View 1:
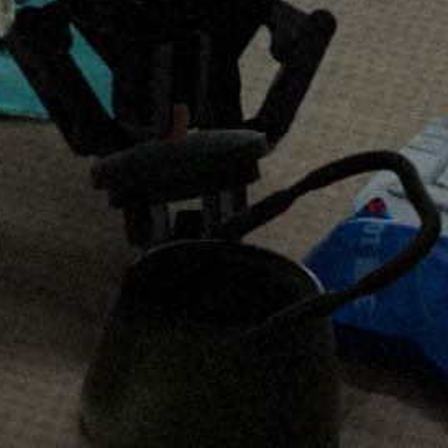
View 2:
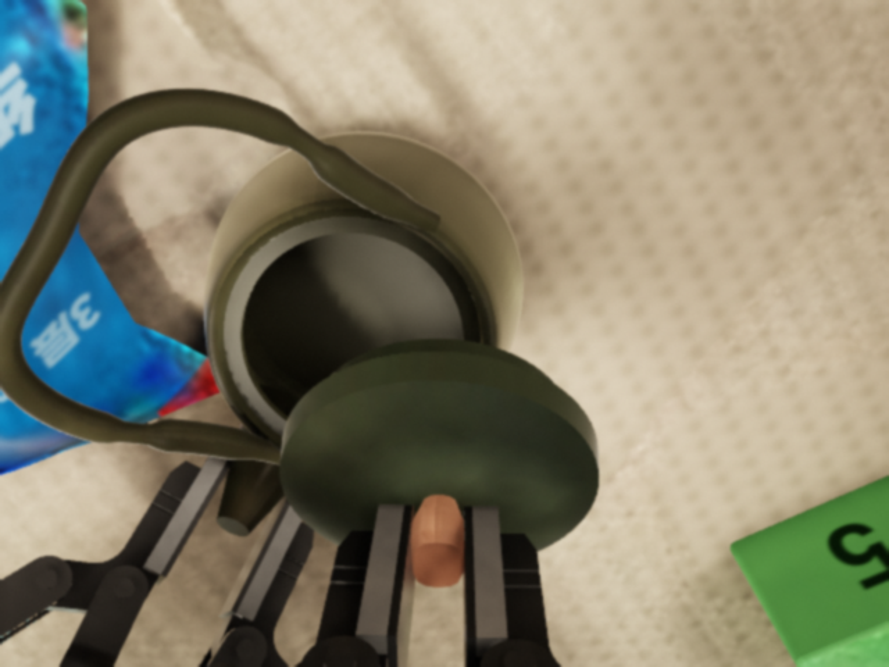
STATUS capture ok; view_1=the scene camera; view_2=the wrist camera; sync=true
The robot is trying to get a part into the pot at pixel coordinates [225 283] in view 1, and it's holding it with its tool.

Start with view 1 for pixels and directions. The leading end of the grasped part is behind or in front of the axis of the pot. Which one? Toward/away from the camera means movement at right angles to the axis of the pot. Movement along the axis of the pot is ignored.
in front

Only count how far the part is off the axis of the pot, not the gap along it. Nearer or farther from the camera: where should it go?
farther

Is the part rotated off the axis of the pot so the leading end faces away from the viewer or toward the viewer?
toward

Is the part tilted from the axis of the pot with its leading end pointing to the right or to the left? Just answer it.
right
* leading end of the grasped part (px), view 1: (185, 192)
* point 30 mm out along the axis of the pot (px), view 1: (234, 212)
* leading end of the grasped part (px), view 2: (441, 429)
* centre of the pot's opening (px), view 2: (351, 347)
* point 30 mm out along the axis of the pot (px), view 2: (339, 390)
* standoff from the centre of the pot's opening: 43.2 mm
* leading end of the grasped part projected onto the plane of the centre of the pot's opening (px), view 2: (440, 360)
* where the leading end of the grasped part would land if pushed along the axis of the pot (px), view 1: (173, 296)

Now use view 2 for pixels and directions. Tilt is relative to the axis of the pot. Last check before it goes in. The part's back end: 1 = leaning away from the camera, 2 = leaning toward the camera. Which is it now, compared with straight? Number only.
1

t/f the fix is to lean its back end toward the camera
true
